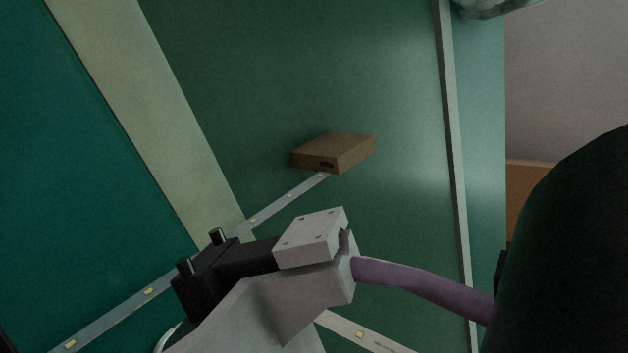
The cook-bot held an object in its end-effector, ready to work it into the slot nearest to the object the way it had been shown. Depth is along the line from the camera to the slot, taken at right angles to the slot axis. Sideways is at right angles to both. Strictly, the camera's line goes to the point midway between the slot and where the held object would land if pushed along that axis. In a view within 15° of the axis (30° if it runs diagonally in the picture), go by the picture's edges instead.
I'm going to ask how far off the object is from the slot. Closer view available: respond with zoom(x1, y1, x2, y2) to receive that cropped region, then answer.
zoom(280, 140, 380, 240)
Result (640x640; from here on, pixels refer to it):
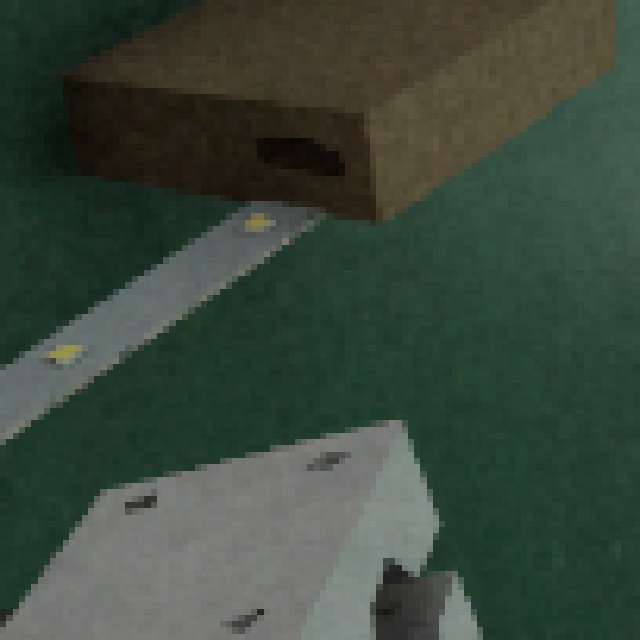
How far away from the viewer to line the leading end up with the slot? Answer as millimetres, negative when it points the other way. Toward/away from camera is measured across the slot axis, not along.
-5.3
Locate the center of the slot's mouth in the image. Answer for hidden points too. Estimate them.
[298, 154]
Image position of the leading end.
[291, 208]
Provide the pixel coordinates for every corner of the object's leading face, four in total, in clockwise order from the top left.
[257, 198], [325, 209], [326, 217], [258, 206]
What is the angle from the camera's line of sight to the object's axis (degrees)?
45 degrees
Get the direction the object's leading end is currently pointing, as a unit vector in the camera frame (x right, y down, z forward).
[0.62, -0.38, 0.68]
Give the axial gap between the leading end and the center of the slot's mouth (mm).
0.2 mm
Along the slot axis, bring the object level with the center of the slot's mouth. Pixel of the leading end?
[292, 207]
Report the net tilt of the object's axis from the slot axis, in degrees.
1 degree
